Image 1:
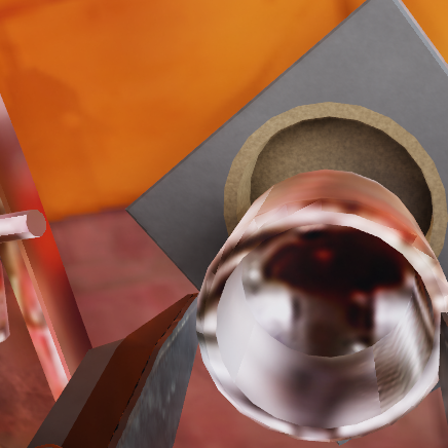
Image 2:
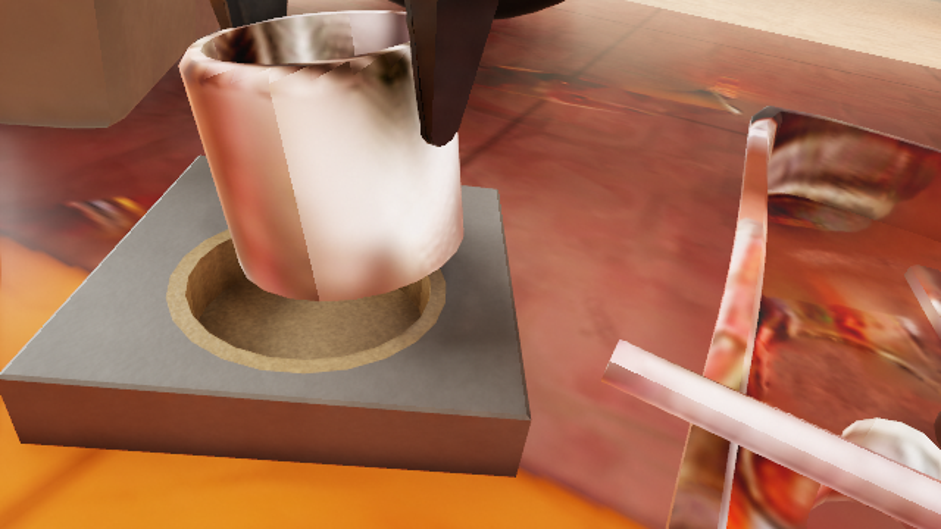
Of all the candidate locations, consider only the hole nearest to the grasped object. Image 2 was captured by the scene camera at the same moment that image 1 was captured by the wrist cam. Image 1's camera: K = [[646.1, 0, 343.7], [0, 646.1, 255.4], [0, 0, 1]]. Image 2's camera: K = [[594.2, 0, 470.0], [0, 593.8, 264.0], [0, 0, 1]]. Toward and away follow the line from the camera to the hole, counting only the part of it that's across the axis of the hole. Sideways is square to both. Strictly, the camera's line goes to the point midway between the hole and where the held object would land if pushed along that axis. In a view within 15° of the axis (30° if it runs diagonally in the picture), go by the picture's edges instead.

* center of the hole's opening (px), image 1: (333, 216)
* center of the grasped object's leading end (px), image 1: (328, 267)
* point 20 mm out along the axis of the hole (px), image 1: (321, 242)
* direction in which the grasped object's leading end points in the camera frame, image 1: [-0.02, -0.26, 0.97]
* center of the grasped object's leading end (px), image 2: (354, 235)
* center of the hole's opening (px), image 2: (314, 279)
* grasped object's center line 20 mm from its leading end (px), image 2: (339, 157)
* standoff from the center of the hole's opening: 7 mm
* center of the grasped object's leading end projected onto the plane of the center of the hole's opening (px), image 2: (353, 261)
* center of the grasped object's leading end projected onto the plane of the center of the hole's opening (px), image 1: (332, 257)
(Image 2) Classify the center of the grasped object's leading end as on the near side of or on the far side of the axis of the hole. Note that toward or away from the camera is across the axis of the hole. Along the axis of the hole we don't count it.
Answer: far side
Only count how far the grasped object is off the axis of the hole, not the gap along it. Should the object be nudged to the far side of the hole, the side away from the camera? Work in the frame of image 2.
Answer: No
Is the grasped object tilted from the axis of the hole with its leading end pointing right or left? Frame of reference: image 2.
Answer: right
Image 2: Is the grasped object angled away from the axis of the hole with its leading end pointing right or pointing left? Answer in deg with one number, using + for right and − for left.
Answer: 10.6
